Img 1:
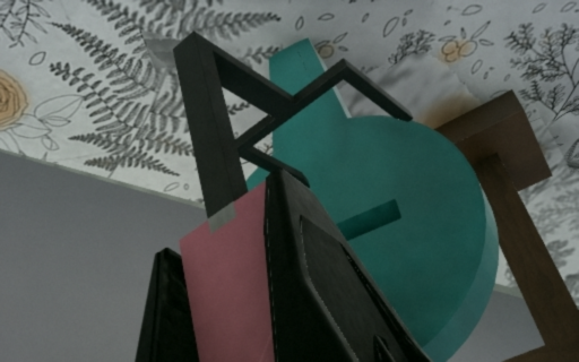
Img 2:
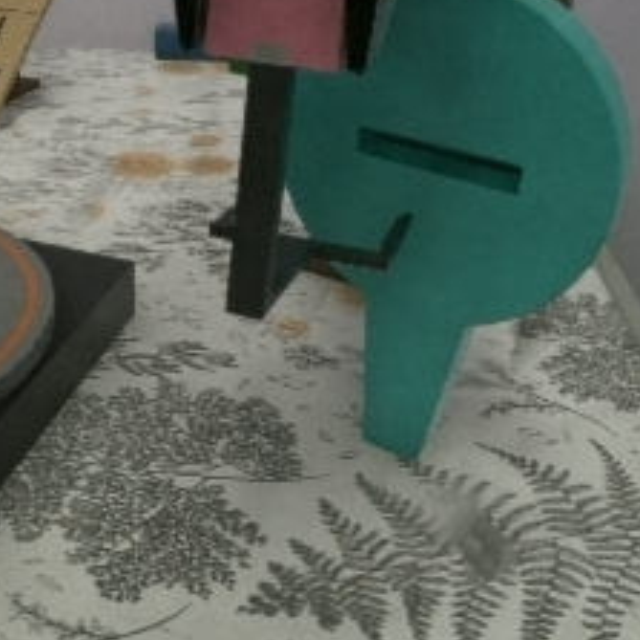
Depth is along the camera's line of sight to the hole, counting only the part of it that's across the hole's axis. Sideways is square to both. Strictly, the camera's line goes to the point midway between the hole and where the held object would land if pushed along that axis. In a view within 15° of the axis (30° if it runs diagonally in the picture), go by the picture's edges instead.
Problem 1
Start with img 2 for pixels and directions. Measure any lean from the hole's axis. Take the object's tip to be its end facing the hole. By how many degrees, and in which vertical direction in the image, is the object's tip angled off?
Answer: 7° down

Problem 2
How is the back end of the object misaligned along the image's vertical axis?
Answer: Tilted up

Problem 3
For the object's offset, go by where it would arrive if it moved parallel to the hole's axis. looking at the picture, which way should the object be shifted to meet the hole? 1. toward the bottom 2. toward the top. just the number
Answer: 2

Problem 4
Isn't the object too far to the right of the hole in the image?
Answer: No

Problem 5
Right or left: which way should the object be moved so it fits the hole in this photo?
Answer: right

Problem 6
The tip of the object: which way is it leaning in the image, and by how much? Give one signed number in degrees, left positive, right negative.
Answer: 13°
